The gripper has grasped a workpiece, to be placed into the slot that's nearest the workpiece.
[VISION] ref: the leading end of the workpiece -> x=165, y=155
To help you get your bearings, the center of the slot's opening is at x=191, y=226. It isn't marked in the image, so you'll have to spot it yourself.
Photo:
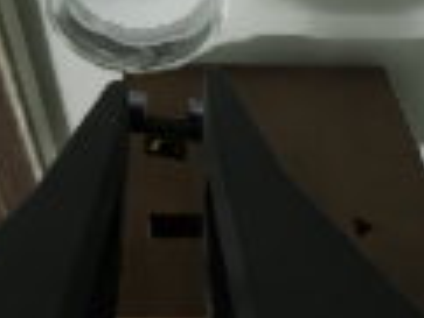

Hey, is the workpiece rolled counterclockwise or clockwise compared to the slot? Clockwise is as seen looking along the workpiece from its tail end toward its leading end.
Clockwise

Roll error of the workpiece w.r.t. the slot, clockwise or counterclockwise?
Clockwise

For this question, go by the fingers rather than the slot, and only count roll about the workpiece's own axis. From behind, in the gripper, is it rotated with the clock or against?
with

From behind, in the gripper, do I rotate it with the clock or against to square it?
against

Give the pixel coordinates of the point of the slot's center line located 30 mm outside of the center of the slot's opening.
x=196, y=101

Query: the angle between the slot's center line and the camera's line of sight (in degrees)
36°
